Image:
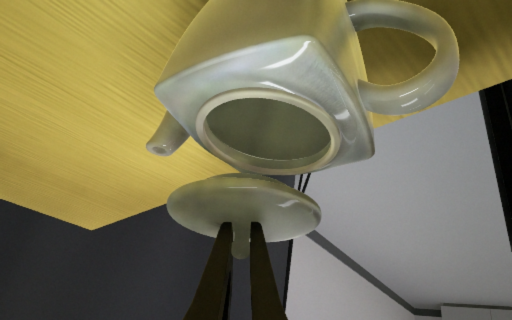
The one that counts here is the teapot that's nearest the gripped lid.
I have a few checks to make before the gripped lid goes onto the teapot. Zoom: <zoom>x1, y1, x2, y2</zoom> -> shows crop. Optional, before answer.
<zoom>120, 10, 420, 310</zoom>
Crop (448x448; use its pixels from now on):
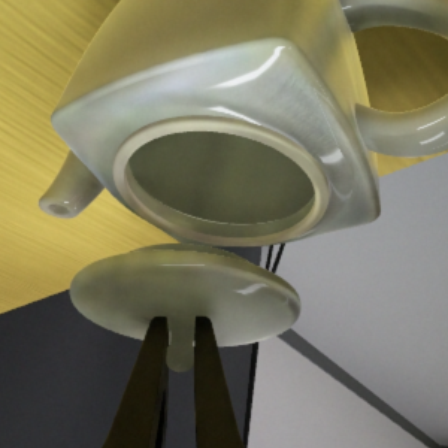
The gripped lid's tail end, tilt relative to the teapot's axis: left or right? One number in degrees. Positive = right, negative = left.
5
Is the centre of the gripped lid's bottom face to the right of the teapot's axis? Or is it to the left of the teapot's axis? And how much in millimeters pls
3.6 mm left
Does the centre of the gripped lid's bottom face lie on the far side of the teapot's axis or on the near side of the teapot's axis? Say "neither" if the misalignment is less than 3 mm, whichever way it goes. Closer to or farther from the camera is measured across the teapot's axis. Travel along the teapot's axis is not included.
Far side
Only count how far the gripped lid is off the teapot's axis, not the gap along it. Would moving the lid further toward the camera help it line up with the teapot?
Yes
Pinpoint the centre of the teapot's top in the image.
(218, 195)
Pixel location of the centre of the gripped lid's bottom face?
(187, 277)
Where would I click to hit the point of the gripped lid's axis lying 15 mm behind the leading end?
(182, 334)
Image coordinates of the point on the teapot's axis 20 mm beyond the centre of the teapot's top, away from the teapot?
(203, 277)
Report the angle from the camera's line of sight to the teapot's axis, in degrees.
57
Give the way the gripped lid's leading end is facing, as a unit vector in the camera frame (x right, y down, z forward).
[0.07, -0.86, 0.50]
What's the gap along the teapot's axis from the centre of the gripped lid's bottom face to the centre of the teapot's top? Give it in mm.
9.2 mm
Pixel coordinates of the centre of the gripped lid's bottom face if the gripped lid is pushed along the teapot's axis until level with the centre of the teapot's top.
(193, 246)
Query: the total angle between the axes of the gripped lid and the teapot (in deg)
5
